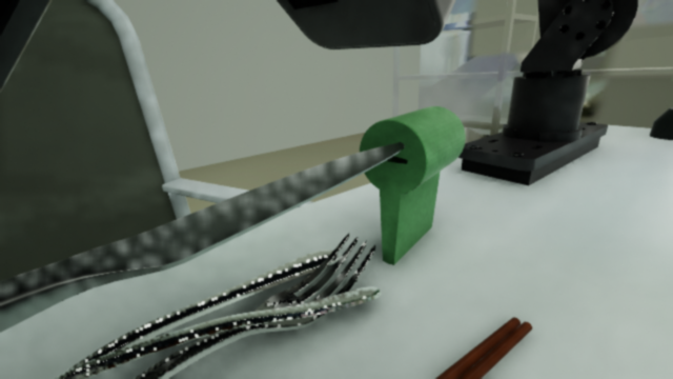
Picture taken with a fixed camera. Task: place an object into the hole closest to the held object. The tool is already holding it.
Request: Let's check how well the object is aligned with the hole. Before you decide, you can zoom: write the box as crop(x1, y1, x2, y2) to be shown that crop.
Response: crop(290, 30, 490, 230)
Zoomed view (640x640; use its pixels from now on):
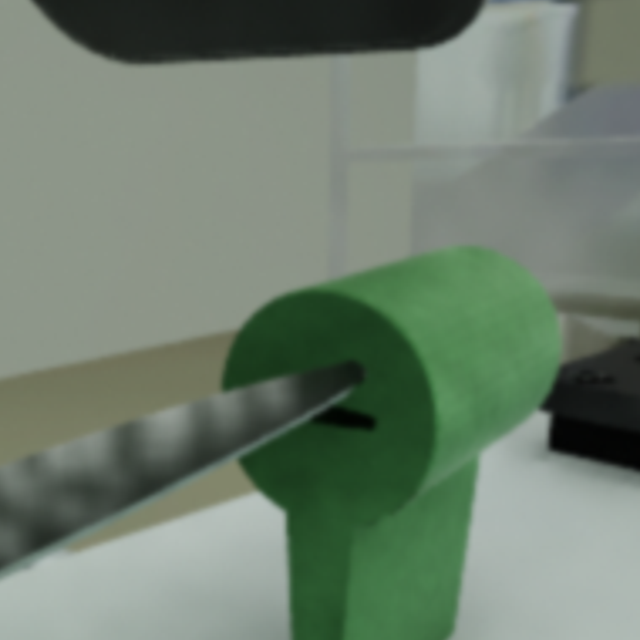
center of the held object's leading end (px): (357, 364)
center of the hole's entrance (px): (320, 413)
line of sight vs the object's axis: 32°
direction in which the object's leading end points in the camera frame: [0.65, -0.32, 0.69]
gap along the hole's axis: 10 mm
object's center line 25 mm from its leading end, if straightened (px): (250, 410)
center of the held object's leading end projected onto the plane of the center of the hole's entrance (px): (393, 348)
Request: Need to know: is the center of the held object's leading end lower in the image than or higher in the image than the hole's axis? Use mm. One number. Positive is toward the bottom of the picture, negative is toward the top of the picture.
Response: -4
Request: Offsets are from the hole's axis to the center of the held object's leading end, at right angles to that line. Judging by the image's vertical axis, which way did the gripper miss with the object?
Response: Up
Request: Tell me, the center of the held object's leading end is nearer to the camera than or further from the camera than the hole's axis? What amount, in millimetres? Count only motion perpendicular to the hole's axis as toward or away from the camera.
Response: 15 mm nearer
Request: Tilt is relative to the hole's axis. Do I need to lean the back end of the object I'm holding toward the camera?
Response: Yes.
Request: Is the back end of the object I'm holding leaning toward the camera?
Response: No.
